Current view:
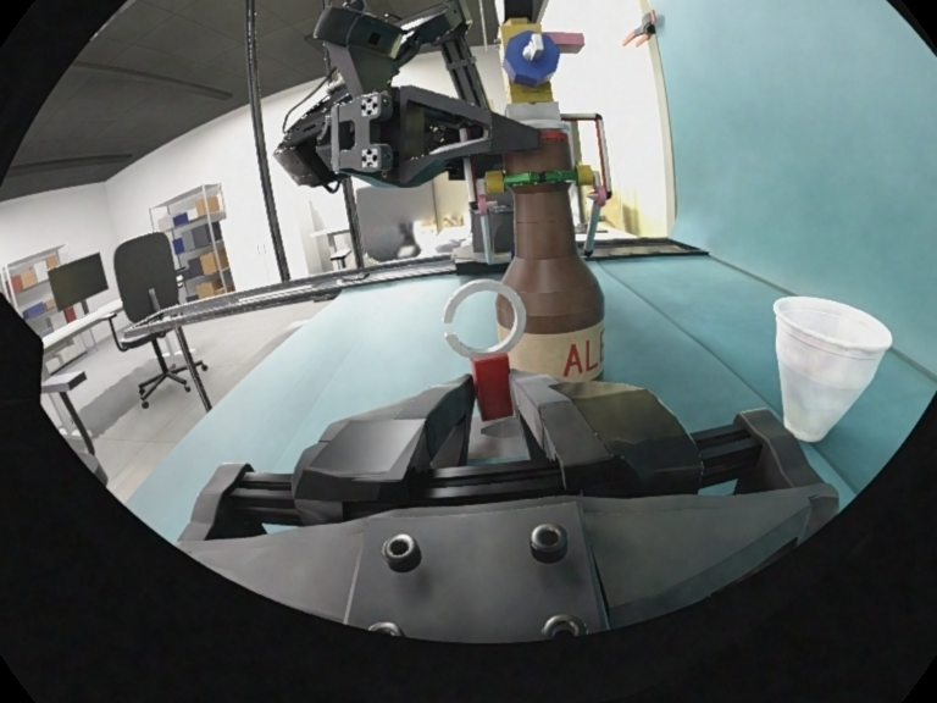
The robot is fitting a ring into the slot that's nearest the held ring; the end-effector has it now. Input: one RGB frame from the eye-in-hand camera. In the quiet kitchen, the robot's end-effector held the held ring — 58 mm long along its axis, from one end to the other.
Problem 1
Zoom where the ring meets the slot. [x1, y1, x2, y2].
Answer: [410, 240, 630, 460]
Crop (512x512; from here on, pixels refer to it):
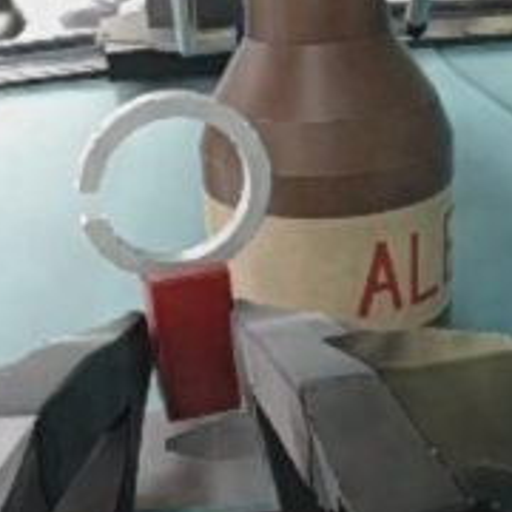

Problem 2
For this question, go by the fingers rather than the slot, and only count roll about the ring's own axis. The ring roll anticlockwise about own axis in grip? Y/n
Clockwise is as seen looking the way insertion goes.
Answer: yes

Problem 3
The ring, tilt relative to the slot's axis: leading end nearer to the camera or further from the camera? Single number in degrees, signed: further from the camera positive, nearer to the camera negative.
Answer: 1

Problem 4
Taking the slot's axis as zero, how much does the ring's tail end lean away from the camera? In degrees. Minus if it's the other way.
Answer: -1

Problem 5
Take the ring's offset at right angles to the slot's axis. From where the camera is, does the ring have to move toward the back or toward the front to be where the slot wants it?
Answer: front

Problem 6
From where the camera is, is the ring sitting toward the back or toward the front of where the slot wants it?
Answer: back

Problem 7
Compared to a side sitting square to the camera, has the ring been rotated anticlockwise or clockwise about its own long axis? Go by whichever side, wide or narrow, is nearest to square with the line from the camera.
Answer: anticlockwise

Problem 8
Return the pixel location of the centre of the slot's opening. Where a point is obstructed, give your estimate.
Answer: (246, 437)

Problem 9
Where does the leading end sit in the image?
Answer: (200, 403)

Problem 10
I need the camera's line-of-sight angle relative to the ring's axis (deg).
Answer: 55°

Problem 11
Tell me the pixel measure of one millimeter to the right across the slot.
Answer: 5.7

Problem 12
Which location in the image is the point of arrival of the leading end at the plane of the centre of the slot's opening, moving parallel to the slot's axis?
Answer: (201, 415)

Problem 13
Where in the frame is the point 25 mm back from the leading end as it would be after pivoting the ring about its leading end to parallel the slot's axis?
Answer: (186, 279)
